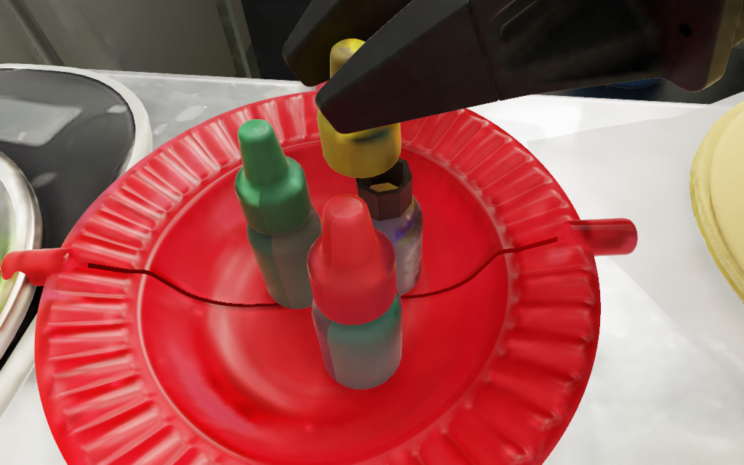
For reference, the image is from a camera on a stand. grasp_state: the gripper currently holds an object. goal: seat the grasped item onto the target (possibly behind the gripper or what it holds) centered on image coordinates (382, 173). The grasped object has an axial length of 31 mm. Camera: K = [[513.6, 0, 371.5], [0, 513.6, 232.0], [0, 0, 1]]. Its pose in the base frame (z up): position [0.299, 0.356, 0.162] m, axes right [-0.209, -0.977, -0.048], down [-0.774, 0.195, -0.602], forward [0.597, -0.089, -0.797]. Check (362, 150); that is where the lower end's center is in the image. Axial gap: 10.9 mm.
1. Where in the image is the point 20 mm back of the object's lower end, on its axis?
(356, 87)
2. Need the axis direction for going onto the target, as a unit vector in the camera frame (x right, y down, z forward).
[0.05, 0.60, 0.80]
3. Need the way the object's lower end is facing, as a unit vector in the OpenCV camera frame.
[0.05, 0.60, 0.80]
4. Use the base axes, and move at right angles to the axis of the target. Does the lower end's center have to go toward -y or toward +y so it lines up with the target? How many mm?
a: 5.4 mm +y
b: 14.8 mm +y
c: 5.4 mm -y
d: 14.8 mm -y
c
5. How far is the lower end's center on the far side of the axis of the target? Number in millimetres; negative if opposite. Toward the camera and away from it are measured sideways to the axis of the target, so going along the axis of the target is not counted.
-1.6
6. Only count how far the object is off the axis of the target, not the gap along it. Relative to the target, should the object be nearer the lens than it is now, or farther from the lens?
Farther
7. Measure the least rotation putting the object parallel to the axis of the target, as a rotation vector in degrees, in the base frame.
[0, 0, 0]
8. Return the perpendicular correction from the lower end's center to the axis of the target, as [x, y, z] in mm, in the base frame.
[0.7, -5.4, 0.0]
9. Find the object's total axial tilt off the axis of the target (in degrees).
0.5
